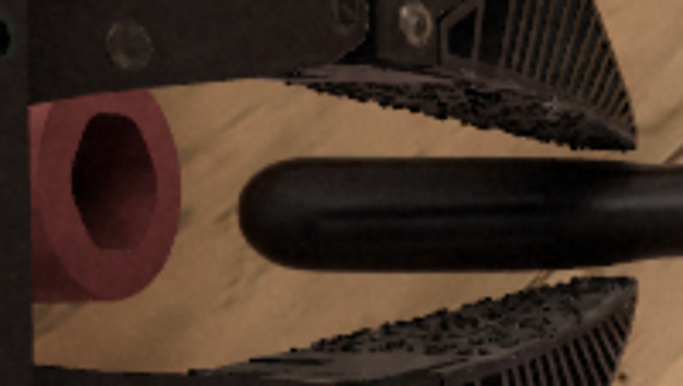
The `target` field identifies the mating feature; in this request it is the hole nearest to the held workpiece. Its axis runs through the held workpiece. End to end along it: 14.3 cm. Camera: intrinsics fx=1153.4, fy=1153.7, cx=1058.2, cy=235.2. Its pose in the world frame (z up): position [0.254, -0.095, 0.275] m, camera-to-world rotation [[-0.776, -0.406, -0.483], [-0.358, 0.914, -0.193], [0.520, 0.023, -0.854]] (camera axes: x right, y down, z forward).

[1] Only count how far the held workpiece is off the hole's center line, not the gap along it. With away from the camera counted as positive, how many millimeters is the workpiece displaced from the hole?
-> 8 mm
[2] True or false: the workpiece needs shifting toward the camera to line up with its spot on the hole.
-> True
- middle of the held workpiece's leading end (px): (243, 213)
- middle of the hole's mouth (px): (116, 183)
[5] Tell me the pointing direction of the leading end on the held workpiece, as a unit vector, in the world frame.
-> [0.85, 0.40, -0.33]
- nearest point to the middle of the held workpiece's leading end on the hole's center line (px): (215, 182)
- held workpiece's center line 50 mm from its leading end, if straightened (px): (571, 208)
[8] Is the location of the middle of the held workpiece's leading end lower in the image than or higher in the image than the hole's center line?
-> lower
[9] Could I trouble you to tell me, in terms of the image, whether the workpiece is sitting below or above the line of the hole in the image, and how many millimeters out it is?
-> Below, 5 mm
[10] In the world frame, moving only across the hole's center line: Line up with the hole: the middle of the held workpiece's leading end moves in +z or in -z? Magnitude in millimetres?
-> +z, 8 mm
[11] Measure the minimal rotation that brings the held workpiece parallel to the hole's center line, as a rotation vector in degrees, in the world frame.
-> [0, 1, 1]
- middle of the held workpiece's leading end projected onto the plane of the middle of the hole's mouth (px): (149, 214)
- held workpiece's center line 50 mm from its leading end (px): (572, 211)
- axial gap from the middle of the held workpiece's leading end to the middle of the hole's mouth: 14 mm
